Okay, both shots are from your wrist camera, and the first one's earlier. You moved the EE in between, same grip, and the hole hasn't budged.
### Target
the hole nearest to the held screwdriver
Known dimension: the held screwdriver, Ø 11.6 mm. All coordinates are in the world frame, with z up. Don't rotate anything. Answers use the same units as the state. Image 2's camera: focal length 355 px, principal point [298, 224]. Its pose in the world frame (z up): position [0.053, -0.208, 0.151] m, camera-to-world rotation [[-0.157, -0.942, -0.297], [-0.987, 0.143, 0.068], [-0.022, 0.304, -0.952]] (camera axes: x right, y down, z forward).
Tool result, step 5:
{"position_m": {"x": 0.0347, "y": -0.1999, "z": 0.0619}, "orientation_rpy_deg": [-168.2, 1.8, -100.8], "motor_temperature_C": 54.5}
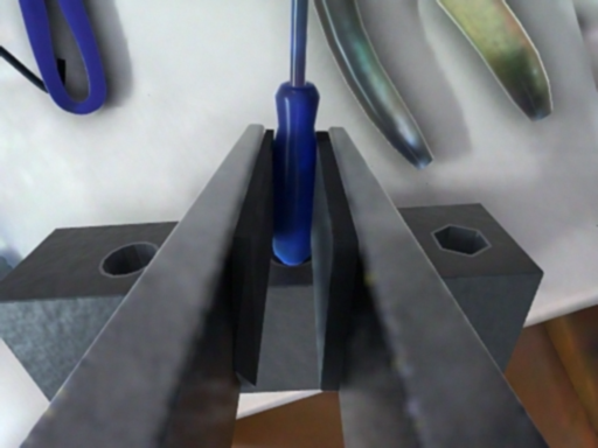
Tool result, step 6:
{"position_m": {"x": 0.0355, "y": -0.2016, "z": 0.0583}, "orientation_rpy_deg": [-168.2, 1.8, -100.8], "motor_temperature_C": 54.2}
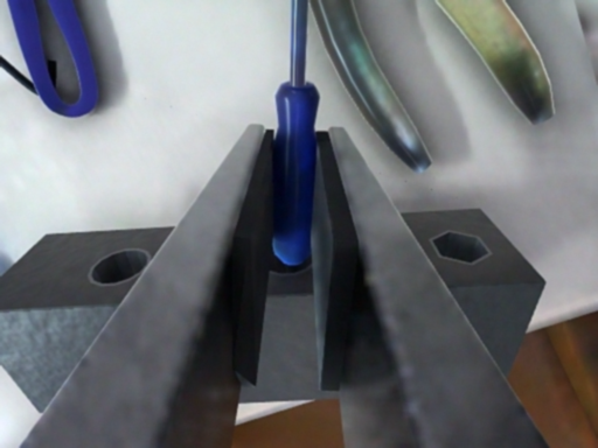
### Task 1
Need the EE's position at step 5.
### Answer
{"x": 0.0347, "y": -0.1999, "z": 0.0619}

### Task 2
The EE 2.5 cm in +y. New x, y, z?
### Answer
{"x": 0.0355, "y": -0.1766, "z": 0.0583}
